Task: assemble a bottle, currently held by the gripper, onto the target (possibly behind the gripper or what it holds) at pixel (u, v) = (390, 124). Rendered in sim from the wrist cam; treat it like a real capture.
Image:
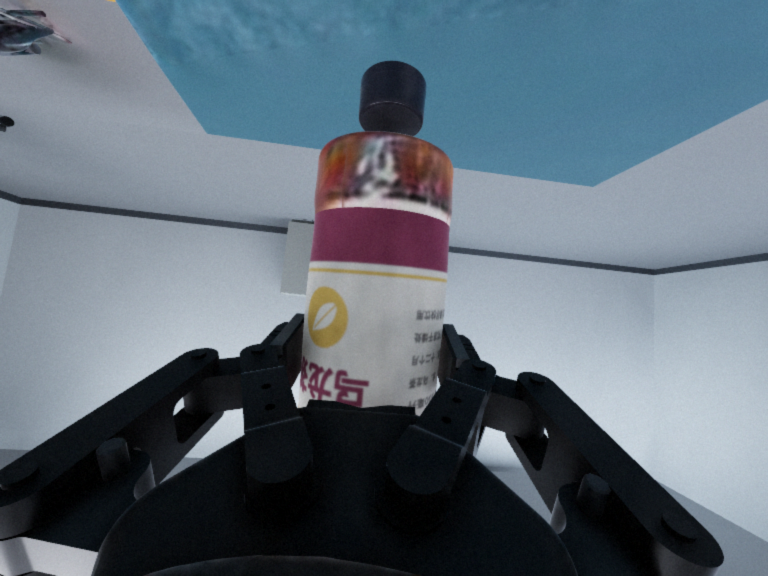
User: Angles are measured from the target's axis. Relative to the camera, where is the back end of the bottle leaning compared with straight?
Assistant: Away from the camera
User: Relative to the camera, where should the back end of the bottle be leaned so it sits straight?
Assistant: Toward the camera
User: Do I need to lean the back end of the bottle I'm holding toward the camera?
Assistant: Yes.
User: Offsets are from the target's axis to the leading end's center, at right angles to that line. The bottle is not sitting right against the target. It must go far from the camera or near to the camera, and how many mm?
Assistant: Near to the camera, by 4.1 mm.
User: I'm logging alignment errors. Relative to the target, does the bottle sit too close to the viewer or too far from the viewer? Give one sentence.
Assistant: It sits too far from the viewer.
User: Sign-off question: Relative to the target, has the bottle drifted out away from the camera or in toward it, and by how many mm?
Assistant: Out away from the camera, 4.1 mm
